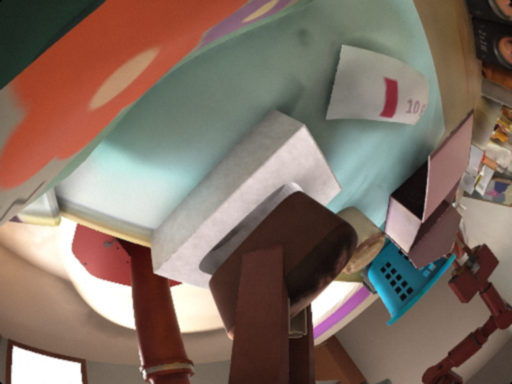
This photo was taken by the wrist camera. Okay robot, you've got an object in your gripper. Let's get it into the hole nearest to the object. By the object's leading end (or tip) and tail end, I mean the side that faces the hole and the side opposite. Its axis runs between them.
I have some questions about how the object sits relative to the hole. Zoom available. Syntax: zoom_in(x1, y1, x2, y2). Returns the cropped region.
zoom_in(120, 130, 360, 370)
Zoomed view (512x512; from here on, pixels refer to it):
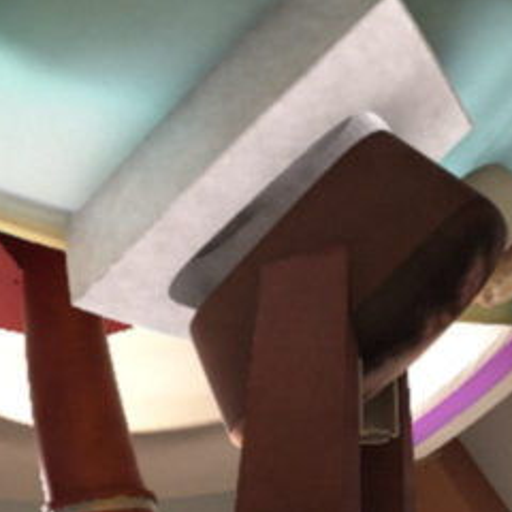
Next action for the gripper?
Tilt the object's tail end 4 deg to the left and 9 deg further from the camera, pivoting on its leading end. Move the object 1.2 mm to the left and 1.9 mm nearer to the camera. Then guide it straight in.
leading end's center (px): (302, 252)
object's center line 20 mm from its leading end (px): (337, 299)
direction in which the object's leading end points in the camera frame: [-0.41, -0.38, 0.83]
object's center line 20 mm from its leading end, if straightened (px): (336, 308)
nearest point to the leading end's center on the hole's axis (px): (296, 251)
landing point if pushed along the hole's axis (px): (286, 224)
